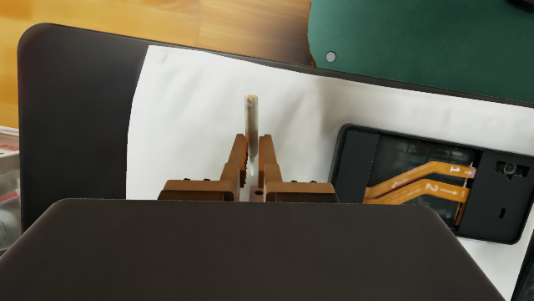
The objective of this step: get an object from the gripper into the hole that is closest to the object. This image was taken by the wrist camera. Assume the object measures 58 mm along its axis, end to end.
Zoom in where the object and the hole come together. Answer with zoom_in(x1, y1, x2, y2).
zoom_in(160, 100, 320, 260)
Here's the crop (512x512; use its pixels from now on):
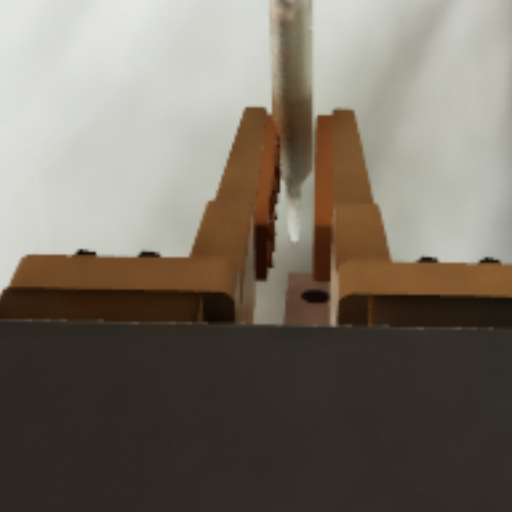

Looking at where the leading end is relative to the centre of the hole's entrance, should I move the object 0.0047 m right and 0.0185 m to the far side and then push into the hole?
Yes. It's already straight, so go ahead.

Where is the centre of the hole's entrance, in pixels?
(315, 296)

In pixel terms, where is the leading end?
(294, 241)

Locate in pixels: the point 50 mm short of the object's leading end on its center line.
(291, 26)

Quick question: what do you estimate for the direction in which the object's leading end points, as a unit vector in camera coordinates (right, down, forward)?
[-0.02, 0.80, 0.60]

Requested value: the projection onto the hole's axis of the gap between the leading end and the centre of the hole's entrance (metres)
0.0342 m

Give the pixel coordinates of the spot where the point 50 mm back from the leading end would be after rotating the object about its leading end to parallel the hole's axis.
(290, 22)

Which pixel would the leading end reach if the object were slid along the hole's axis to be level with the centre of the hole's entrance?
(296, 353)
